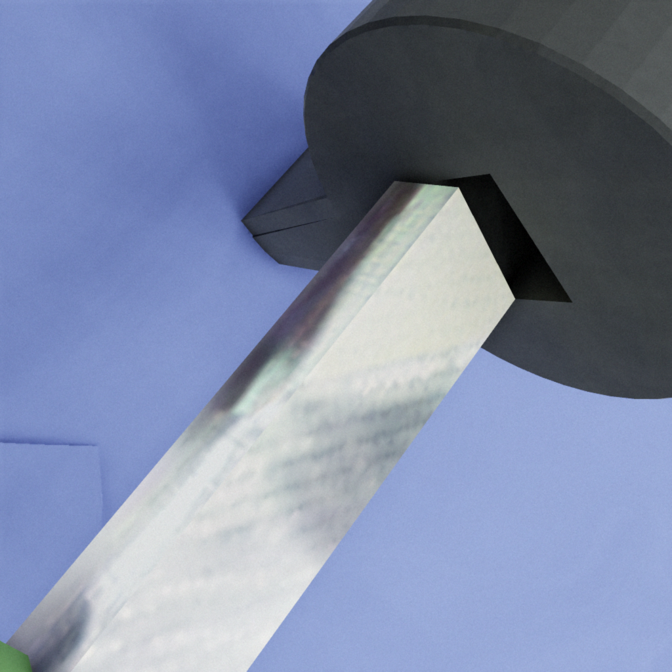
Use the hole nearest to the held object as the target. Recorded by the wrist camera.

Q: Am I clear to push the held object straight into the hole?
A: No. Turn the held object 11° counterclockwise, as seen from its back end. Move the held object 0.5 cm right and 0.6 cm towards the camera. Then push it straight in.

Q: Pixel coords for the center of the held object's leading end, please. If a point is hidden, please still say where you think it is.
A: (456, 241)

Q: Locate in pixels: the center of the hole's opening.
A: (496, 242)

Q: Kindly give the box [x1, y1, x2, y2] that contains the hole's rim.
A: [420, 173, 573, 303]

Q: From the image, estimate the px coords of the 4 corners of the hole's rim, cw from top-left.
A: (420, 182), (489, 173), (573, 303), (501, 297)

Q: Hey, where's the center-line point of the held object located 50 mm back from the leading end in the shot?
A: (232, 523)

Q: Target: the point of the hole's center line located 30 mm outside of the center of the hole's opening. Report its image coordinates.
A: (368, 412)

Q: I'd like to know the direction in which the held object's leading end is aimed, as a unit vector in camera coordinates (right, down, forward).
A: [0.61, -0.74, 0.28]

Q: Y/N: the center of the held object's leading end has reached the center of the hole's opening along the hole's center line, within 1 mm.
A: yes

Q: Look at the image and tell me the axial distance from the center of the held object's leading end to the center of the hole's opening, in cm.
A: 0.0 cm

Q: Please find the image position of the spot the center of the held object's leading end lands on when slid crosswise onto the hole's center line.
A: (494, 245)

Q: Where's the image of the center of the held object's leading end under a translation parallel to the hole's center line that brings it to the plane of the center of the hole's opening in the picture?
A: (457, 239)
